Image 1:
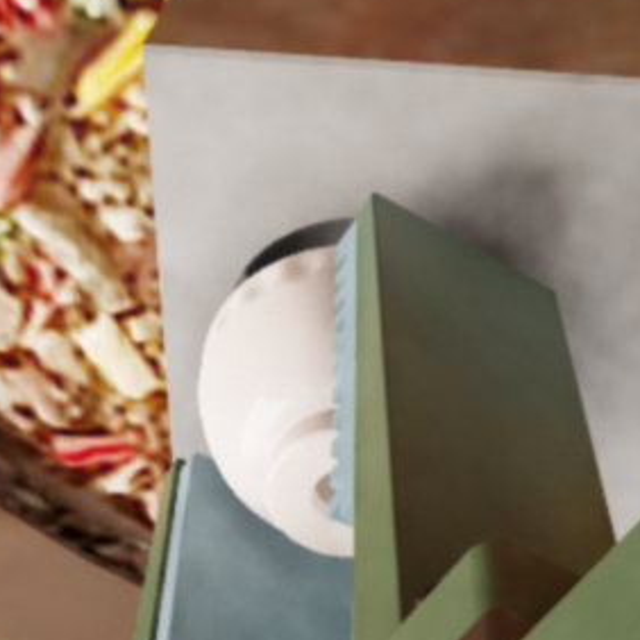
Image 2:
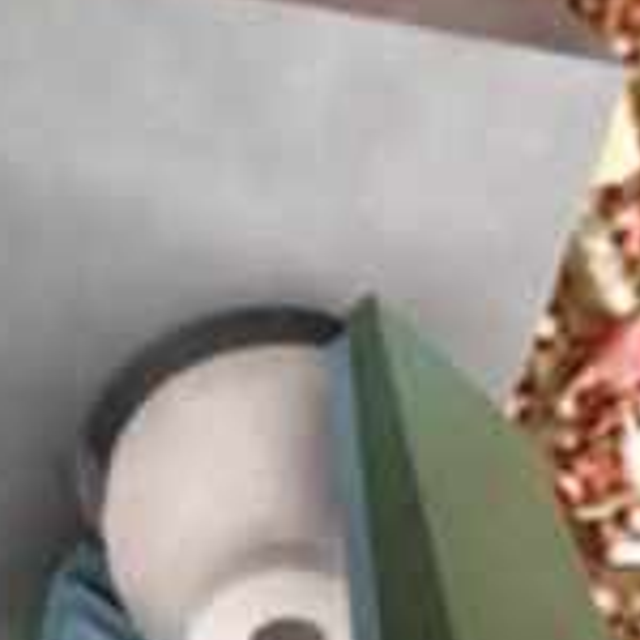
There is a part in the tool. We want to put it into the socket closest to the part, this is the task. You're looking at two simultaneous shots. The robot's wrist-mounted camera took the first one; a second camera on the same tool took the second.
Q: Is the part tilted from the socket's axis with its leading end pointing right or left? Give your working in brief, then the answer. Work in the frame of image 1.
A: Leading end at (351, 370)
10 mm back along its center line: (350, 422)
If it were straight, that would be at (338, 423)
The difference has a component of 11.4 px right
At about 8.94 px/mm, that's 11.4 / 8.94 = 1.3 mm
Its rear end leans asin(1.3 / 10) = 7° that way, so its leading end points left
Final answer: Left
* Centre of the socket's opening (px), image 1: (375, 351)
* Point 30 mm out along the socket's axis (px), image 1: (335, 518)
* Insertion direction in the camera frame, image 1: [0.17, -0.58, 0.80]
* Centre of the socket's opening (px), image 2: (255, 457)
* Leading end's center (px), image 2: (281, 487)
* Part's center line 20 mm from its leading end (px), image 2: (286, 628)
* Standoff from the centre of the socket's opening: 4.5 mm
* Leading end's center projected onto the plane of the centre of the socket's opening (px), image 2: (274, 460)
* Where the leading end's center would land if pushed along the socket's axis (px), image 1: (357, 348)

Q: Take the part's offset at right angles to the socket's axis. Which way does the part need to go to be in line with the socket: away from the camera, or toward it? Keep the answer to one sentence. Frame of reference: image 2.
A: It needs to go toward the camera.

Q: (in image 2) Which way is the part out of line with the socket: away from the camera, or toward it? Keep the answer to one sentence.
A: It is out of line away from the camera.

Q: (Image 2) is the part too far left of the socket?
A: no

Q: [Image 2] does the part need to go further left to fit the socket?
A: yes
